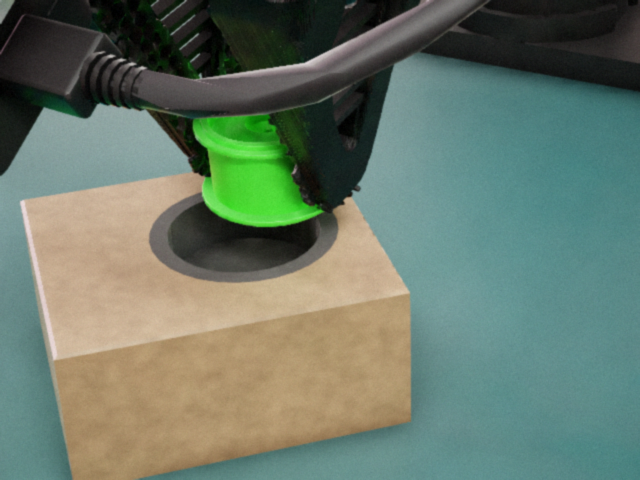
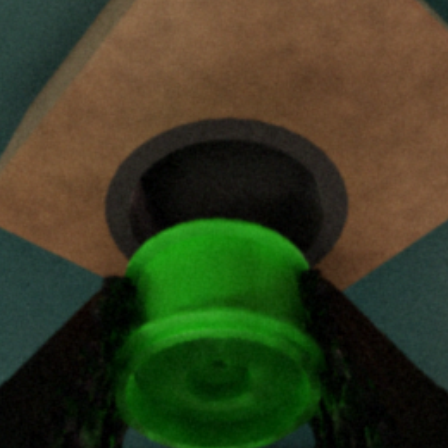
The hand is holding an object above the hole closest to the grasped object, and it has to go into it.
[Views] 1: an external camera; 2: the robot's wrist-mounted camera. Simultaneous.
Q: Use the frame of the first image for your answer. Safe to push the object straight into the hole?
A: No. Tilt the object's tail end 2° to the right and 3° further from the camera, pivoting on its leading end. Shift the object 8 mm to the left and 7 mm nearer to the camera. Then guide it straight in.
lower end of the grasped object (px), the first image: (275, 190)
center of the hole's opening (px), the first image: (243, 230)
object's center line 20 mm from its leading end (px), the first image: (267, 117)
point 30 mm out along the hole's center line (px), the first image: (235, 116)
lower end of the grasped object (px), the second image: (217, 283)
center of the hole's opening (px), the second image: (227, 217)
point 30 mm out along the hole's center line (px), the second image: (231, 377)
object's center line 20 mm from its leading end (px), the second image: (218, 386)
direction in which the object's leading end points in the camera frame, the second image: [-0.03, -0.49, 0.87]
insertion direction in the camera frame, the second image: [-0.02, -0.55, 0.84]
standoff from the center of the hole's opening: 6 mm
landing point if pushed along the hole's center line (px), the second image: (217, 257)
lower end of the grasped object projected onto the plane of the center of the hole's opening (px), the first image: (276, 212)
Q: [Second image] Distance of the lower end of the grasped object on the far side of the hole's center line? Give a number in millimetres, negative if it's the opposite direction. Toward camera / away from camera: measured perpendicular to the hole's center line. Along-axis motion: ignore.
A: +11
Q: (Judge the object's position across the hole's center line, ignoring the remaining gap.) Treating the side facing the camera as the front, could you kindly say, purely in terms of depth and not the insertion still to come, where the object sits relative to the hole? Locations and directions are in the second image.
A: Behind it
